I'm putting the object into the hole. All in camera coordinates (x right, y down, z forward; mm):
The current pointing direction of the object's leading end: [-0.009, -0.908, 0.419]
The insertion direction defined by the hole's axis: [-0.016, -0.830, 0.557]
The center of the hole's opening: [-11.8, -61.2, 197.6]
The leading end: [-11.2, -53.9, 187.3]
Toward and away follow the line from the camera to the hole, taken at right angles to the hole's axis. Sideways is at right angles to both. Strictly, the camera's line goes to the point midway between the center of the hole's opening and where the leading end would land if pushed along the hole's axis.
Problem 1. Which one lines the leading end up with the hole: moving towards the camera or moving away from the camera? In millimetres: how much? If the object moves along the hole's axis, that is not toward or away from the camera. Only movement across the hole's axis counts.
Away, 4.5 mm

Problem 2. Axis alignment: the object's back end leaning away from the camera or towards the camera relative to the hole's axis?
Away

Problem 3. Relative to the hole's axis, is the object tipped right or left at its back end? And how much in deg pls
Right, 0.2°

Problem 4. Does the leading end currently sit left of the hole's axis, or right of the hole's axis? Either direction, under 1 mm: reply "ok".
ok
